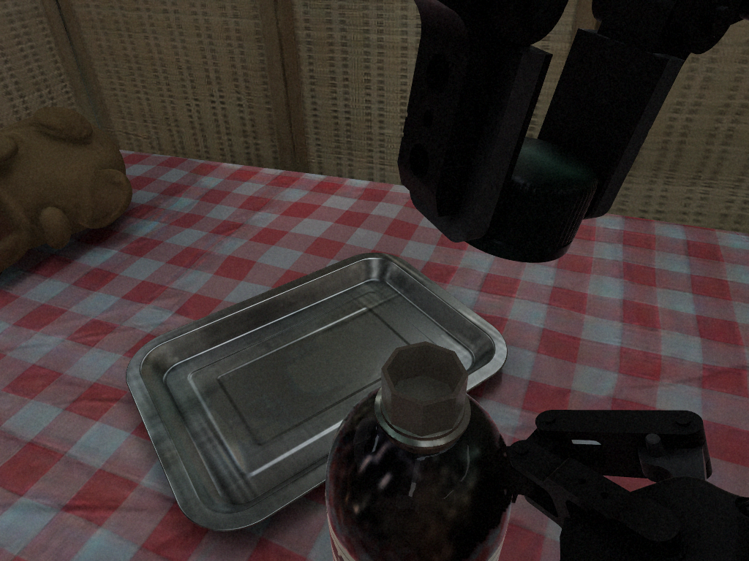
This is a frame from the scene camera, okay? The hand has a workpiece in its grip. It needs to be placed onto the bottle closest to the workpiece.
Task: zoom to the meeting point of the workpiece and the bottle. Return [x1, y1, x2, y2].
[280, 80, 720, 520]
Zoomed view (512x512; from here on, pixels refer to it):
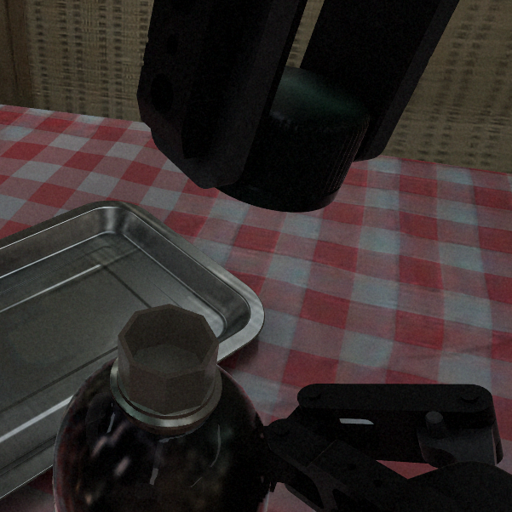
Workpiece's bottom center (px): (262, 170)
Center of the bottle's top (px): (167, 338)
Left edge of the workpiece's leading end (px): (190, 153)
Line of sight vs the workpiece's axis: 63 degrees
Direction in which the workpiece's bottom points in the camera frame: [-0.15, 0.79, 0.59]

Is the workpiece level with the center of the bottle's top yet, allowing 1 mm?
No
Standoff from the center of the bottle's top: 45.5 mm
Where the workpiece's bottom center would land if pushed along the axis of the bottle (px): (237, 329)

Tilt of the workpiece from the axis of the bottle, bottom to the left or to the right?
Left

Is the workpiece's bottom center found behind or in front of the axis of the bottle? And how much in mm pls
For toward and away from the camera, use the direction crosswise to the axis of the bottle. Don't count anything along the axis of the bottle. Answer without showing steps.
Behind, 6.2 mm

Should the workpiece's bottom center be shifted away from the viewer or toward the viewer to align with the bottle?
Toward

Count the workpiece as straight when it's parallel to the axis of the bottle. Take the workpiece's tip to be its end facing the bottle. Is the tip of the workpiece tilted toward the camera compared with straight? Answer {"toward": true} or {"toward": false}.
{"toward": true}

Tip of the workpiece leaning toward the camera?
Yes

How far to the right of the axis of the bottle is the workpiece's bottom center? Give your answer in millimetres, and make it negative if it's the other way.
16.5
